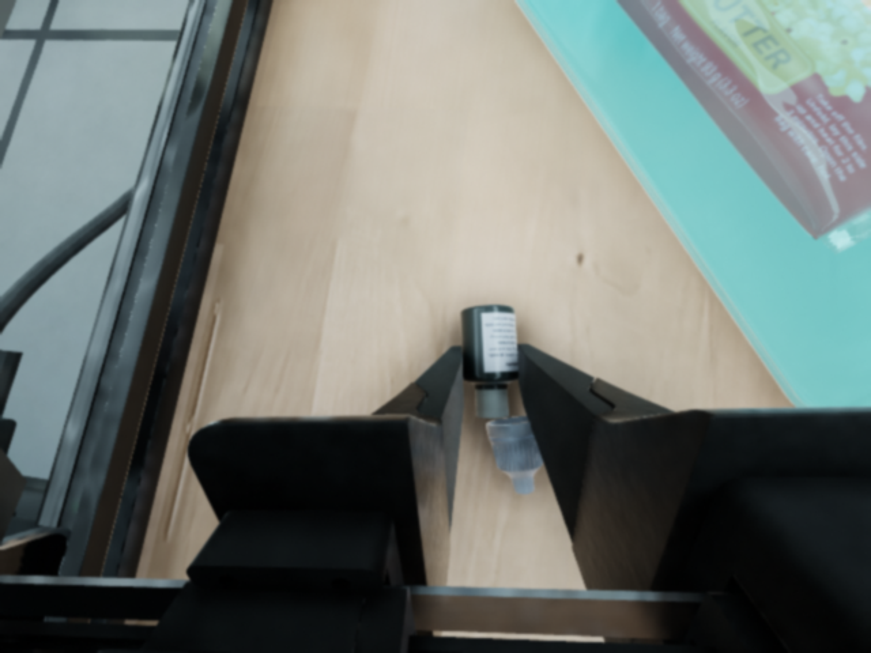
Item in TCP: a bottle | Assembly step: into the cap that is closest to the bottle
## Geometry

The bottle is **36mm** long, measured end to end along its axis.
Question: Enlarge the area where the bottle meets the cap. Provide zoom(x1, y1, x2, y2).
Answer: zoom(440, 310, 600, 470)
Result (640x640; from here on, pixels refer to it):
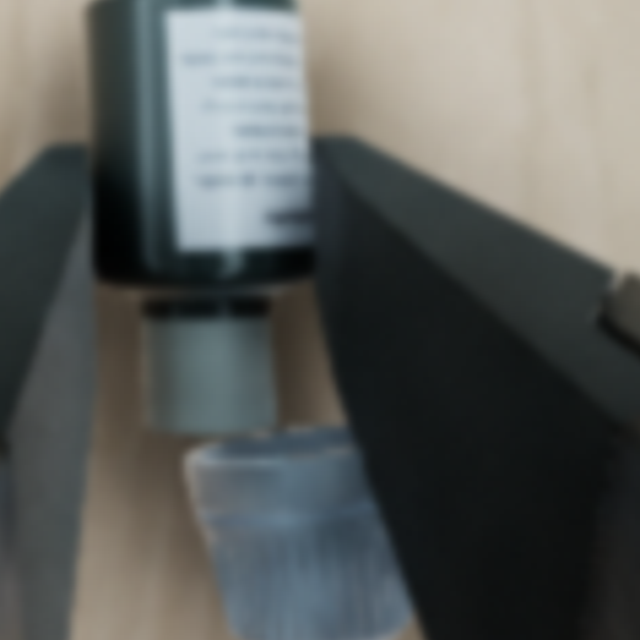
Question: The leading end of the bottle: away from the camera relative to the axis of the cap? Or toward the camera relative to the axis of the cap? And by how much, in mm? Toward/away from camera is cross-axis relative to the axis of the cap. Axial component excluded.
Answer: Can't tell exactly from this view: probably between 7.0 mm toward and 6.0 mm away. A closer look or another angle would help.
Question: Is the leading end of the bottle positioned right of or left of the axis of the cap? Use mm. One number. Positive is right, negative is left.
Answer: -6.0
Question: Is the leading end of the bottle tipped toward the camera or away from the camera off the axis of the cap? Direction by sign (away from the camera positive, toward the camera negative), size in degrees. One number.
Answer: +2
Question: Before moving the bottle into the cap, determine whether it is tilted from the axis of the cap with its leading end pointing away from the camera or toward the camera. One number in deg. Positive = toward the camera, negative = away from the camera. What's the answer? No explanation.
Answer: -2
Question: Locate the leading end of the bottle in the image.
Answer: (210, 423)
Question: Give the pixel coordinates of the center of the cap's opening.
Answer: (288, 443)
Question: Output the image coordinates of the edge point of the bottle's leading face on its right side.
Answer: (276, 423)
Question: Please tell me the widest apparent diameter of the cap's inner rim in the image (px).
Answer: 181 px
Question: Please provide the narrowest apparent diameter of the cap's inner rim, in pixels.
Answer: 26 px
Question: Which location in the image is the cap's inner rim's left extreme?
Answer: (199, 454)
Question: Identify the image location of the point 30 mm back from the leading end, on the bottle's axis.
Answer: (191, 65)
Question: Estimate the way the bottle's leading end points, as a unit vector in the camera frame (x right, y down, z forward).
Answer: [0.03, 0.99, -0.13]
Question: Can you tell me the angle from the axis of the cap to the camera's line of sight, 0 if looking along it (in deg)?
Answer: 82 deg
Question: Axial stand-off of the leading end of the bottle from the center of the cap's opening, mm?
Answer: 2.1 mm
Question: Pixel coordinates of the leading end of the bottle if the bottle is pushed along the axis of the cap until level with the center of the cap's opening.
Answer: (214, 450)
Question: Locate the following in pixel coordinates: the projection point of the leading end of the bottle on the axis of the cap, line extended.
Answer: (283, 416)
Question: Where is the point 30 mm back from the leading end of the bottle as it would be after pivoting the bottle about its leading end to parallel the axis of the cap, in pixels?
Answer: (151, 71)
